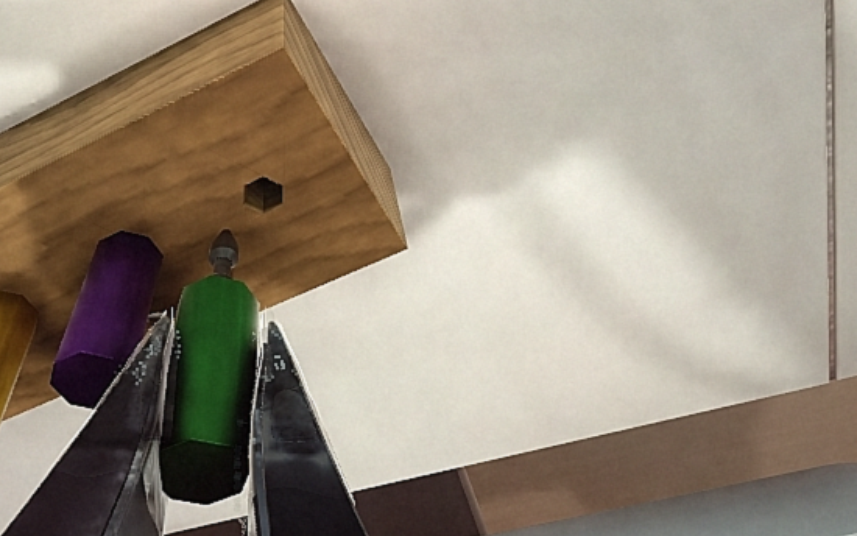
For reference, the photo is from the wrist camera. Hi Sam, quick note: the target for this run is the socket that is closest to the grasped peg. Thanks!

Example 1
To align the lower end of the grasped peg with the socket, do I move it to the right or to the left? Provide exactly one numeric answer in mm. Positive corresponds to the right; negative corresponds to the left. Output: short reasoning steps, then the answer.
Leading end at (226, 232), socket at (263, 195)
Gap along the axis ≈ 3.7 mm
Pushed straight in, it lands at (227, 218)
Its miss has a component of 33.8 px to the left
Scale that way ≈ 6.11 px/mm
Offset = 33.8 / 6.11 = 5.5 mm
Answer: 5.5
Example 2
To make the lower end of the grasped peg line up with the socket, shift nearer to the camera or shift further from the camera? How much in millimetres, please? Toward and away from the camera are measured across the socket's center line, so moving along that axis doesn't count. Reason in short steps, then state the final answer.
Leading end at (226, 232), socket at (263, 195)
Gap along the axis ≈ 3.7 mm
Pushed straight in, it lands at (227, 218)
Its miss has a component of 25.0 px further from the camera
Scale that way ≈ 4.93 px/mm
Offset = 25.0 / 4.93 = 5.1 mm
Answer: nearer, 5.1 mm
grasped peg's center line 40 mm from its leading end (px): (201, 457)
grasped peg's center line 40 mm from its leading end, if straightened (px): (204, 457)
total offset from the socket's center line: 7.5 mm
